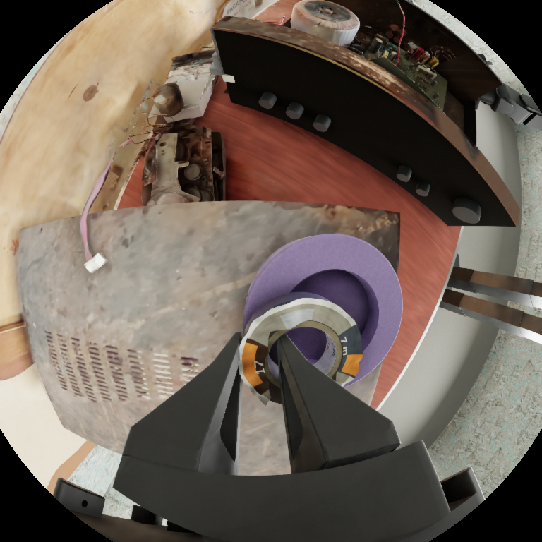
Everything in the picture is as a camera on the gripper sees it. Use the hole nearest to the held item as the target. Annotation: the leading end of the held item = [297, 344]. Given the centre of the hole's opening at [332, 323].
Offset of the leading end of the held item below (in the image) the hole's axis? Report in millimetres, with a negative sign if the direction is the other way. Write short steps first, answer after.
Leading end at [297, 344], hole at [332, 323]
Gap along the axis ≈ 2.9 mm
Pushed straight in, it lands at [296, 342]
Its miss has a component of 17.2 px toward the bottom of the picture
Scale that way ≈ 1.59 px/mm
Offset = 17.2 / 1.59 = 10.8 mm
So: +10.8
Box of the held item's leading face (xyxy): [242, 292, 348, 388]
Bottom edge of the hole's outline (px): [327, 369]
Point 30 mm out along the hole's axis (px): [352, 345]
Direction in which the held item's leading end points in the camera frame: [-0.04, -0.09, 1.00]
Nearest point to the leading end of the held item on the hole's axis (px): [333, 325]
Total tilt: 1 deg
